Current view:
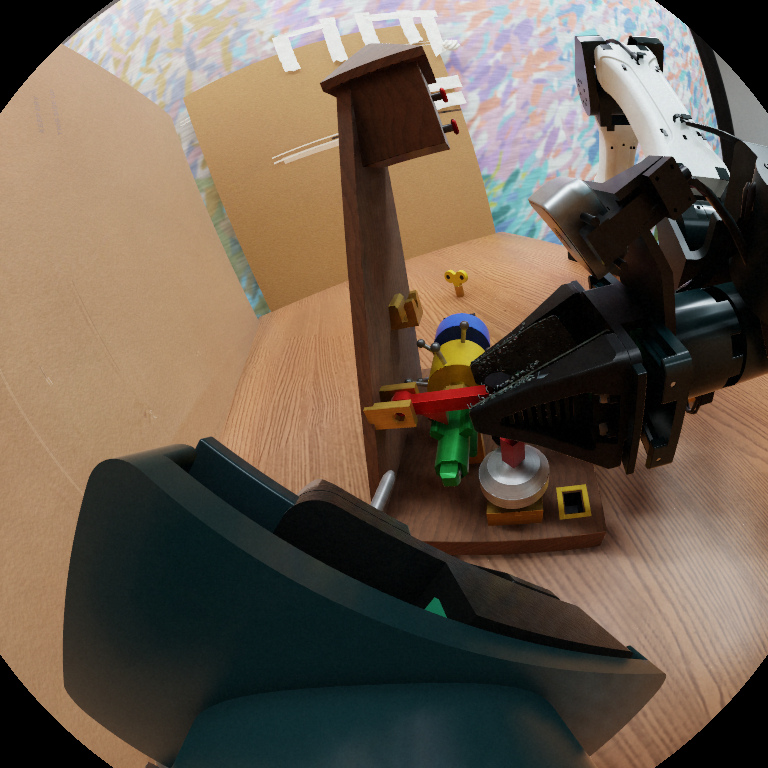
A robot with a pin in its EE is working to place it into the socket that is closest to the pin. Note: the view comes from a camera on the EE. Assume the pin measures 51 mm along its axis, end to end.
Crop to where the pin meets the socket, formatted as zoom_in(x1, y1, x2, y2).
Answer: zoom_in(320, 400, 500, 580)
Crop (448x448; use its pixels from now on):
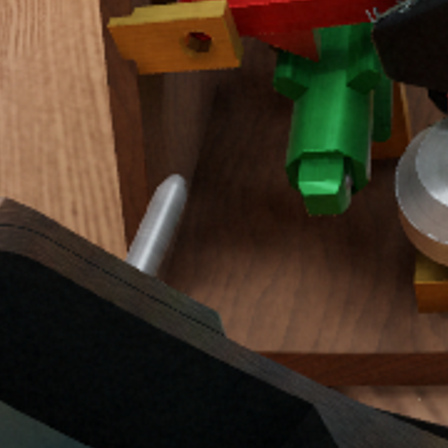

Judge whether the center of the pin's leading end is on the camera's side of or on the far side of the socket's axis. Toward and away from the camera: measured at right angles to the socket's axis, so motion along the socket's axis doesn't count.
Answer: Camera's side

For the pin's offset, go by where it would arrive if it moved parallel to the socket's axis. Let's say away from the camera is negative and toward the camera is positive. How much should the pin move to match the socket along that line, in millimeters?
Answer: -3 mm

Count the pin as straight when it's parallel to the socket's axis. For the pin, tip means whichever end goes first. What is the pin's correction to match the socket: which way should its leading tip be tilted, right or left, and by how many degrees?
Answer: Left, 6 degrees

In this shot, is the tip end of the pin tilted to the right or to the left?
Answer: It's tilted to the right.
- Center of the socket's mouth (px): (198, 44)
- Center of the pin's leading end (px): (177, 178)
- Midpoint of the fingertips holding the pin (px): (103, 352)
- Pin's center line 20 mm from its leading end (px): (142, 263)
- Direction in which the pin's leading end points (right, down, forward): [0.33, -0.57, 0.75]
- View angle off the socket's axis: 44°

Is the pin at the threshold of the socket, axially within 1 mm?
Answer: No
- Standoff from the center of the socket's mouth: 40 mm
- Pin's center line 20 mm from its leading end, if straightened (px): (153, 266)
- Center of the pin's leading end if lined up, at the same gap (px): (157, 182)
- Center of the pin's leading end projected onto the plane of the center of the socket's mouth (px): (215, 40)
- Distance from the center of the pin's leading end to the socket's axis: 5 mm
